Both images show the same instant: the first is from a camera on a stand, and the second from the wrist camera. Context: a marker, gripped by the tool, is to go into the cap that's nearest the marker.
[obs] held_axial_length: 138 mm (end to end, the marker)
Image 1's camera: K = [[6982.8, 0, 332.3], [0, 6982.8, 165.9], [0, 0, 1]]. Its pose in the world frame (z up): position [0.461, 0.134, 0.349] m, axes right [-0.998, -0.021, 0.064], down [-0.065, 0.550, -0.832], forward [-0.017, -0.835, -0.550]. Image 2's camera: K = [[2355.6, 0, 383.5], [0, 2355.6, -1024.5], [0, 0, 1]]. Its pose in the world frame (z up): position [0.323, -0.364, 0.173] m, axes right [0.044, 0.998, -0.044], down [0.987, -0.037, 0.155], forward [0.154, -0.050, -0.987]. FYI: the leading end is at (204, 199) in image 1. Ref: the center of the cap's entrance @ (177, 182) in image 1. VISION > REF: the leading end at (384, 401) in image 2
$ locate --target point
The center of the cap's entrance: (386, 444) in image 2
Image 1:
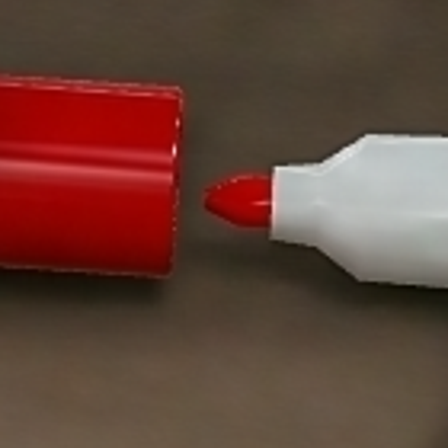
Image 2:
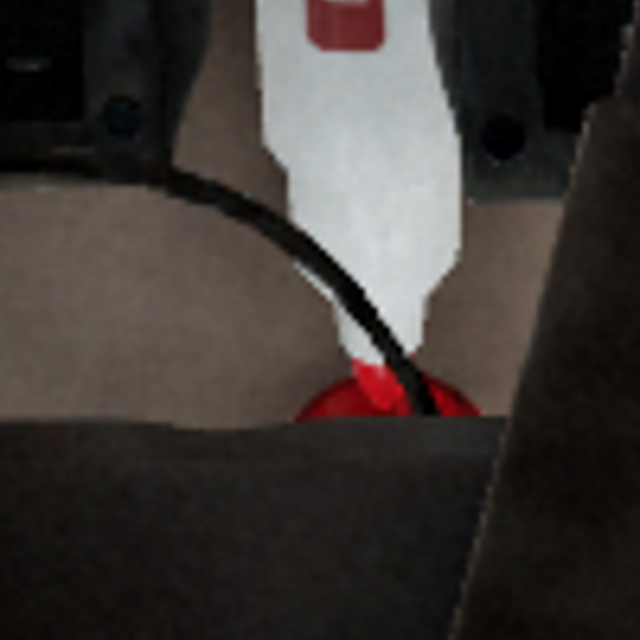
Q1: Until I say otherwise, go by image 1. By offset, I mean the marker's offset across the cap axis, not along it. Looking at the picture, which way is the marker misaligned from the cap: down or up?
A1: Down

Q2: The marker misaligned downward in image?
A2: Yes

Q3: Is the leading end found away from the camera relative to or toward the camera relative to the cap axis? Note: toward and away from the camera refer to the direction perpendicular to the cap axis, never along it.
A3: Away

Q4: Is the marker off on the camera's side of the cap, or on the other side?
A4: the other side

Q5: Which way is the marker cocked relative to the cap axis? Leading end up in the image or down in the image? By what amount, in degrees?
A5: Down, 1°
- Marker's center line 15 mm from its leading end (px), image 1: (374, 208)
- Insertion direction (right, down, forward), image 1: [-1.00, -0.07, -0.02]
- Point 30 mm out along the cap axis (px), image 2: (369, 93)
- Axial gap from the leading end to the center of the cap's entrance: 2.4 mm
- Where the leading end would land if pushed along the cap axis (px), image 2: (385, 429)
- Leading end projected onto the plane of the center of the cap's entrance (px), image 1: (176, 197)

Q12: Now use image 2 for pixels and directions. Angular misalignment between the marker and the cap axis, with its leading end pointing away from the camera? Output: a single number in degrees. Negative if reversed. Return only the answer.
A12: +1
